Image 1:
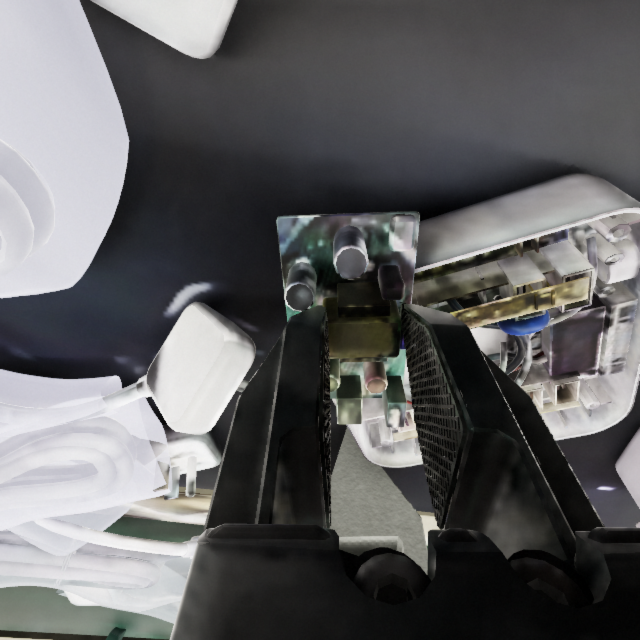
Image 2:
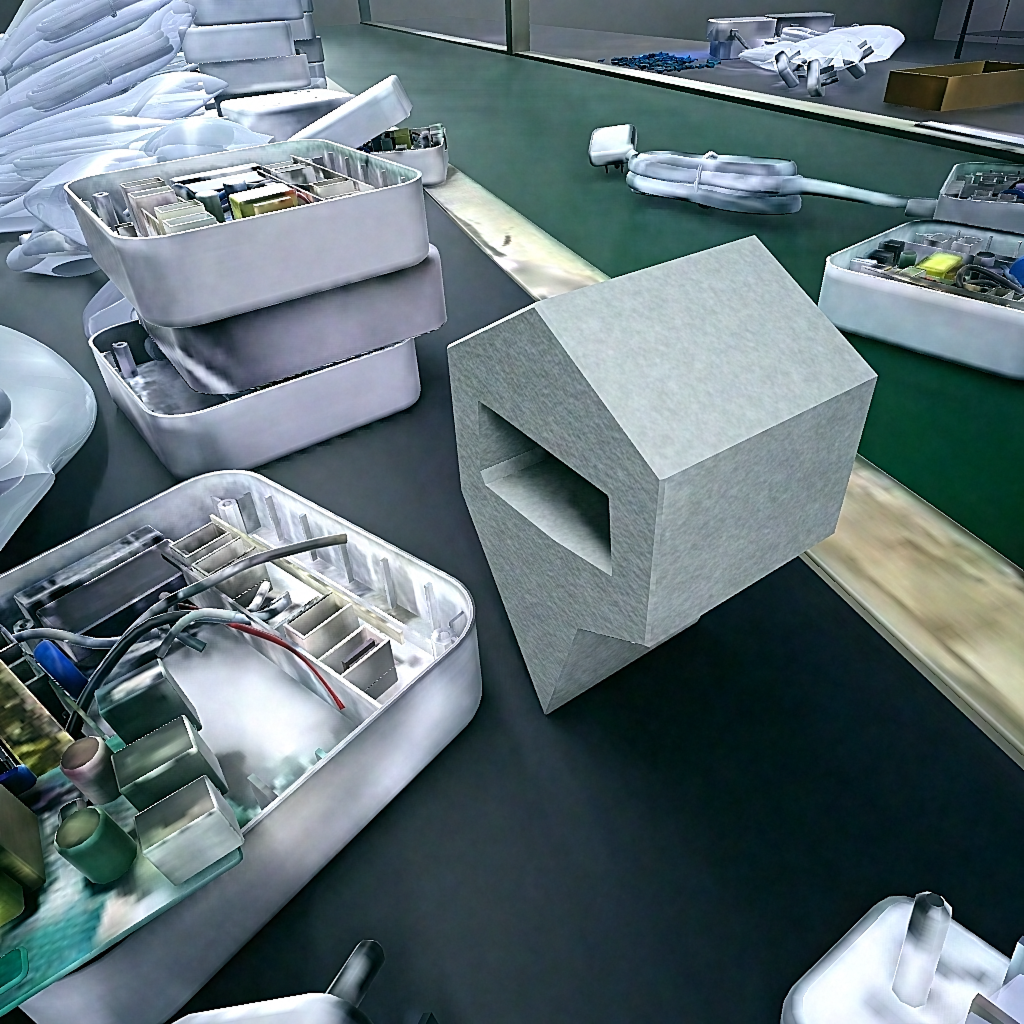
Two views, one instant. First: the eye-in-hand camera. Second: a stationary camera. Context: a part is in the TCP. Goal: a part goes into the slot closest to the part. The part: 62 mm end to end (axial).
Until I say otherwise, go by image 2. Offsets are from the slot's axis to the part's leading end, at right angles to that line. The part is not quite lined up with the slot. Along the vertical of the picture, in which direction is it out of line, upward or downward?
Downward
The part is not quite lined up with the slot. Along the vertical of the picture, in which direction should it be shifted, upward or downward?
Upward
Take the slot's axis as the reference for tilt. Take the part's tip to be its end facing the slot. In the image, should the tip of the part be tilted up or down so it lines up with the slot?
down
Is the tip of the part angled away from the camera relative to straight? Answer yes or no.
no
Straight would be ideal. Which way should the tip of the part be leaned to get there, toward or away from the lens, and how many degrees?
Away from the lens, 6°
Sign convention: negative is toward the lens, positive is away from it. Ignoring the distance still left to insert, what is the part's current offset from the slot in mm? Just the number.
17
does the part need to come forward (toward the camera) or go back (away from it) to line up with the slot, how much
forward, 17 mm
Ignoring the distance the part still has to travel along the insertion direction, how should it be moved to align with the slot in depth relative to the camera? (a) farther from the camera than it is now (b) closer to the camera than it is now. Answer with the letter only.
b
